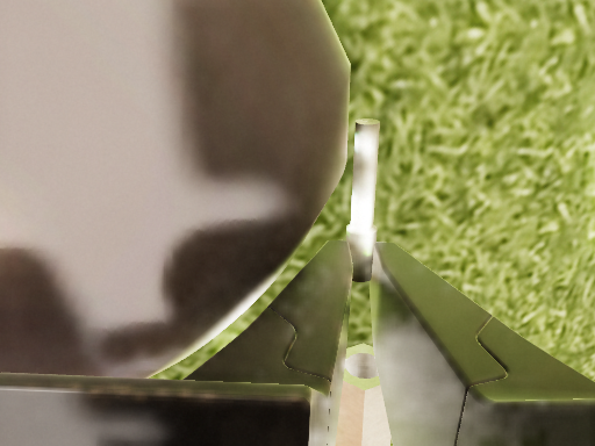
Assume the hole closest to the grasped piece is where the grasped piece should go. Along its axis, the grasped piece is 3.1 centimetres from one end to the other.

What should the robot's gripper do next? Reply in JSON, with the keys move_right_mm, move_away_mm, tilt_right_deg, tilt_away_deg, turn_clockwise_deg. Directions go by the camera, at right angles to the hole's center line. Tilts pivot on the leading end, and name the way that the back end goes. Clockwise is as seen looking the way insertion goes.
{"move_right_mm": 2.1, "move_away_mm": 4.3, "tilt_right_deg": 0, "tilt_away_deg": -2, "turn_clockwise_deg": 0}
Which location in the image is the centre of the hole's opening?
(364, 365)
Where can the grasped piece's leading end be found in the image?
(359, 274)
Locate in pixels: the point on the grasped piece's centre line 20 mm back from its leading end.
(364, 180)
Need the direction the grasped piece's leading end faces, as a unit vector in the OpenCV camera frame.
[0.00, 0.91, 0.42]
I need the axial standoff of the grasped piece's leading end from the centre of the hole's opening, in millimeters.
26.9
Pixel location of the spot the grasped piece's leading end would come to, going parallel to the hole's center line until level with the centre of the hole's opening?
(354, 377)
